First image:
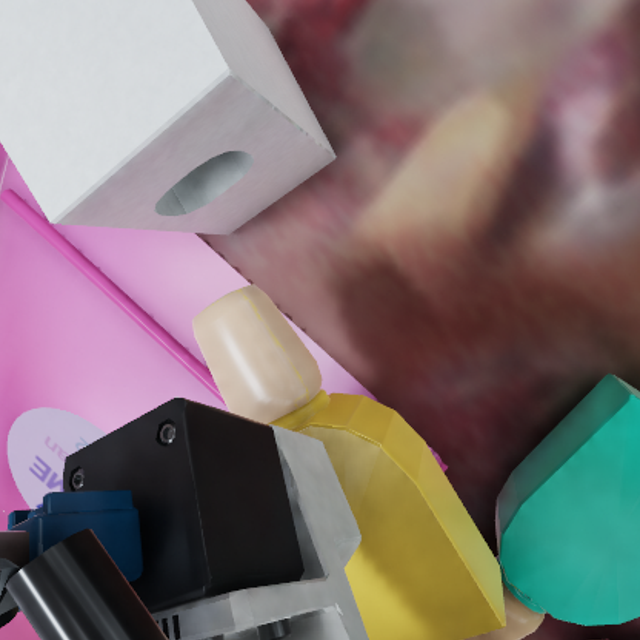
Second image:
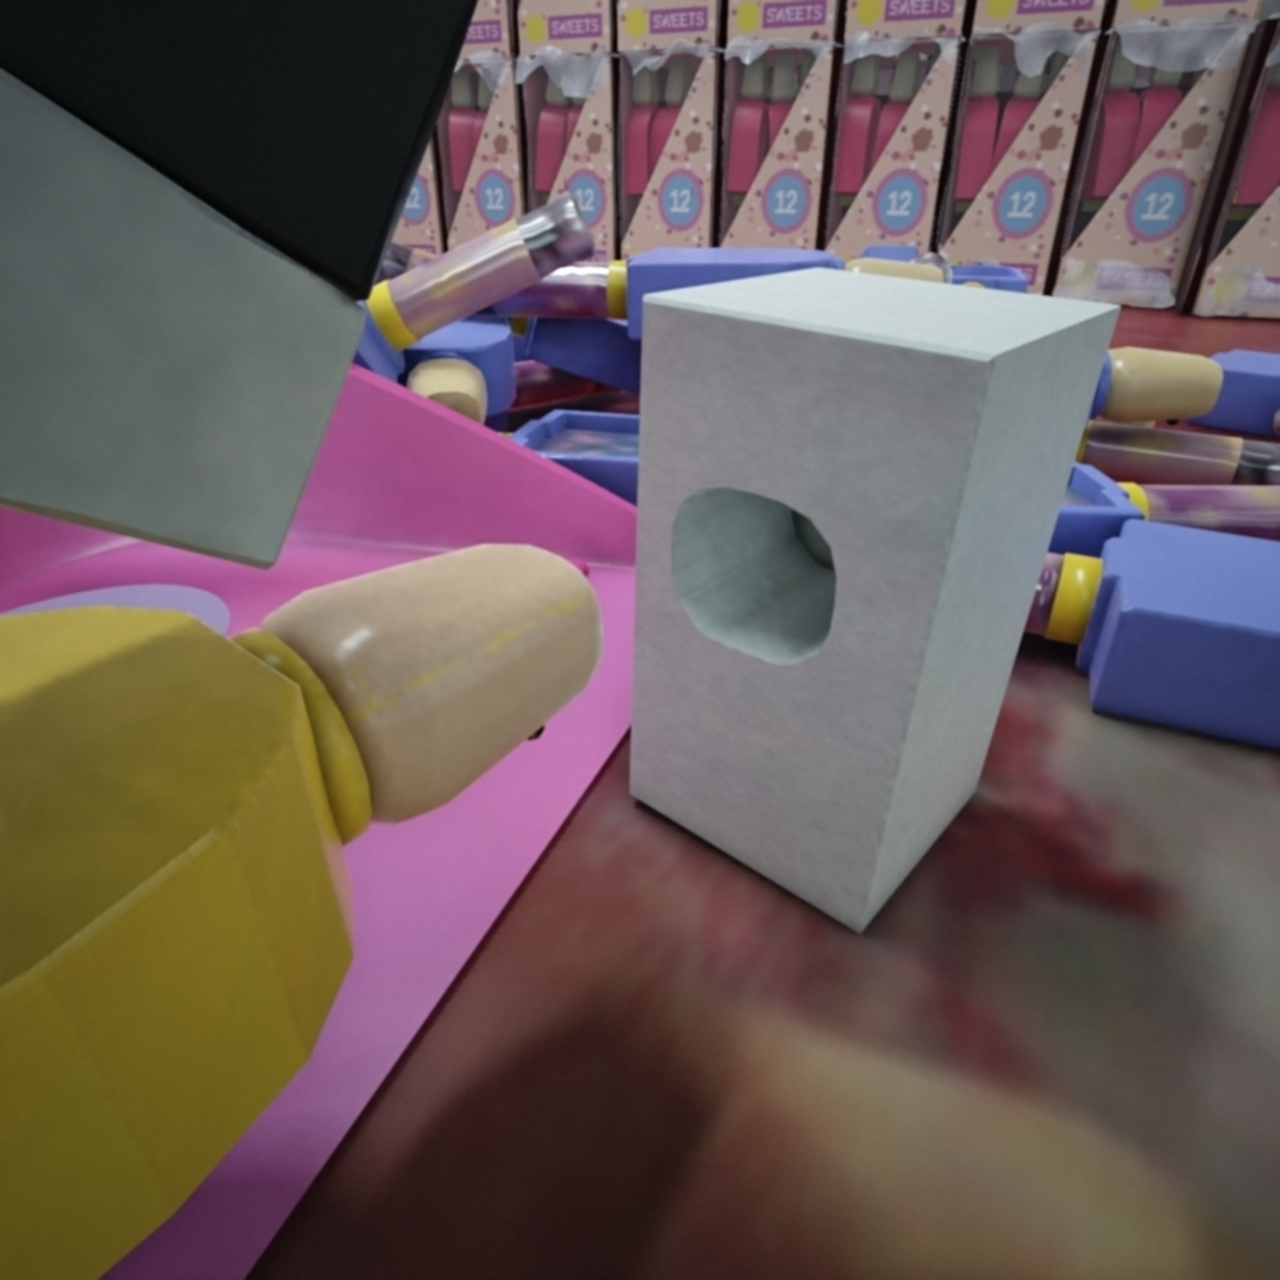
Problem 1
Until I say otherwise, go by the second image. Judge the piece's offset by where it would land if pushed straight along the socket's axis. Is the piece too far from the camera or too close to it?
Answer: Too far from the camera, by 8.4 mm.
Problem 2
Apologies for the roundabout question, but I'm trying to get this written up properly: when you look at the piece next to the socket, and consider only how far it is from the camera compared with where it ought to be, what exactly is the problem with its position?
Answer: It's too far from the camera
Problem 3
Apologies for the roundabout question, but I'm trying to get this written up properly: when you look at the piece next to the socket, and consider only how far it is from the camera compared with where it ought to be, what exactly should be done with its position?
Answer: Move it closer to the camera
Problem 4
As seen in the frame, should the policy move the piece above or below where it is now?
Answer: Below
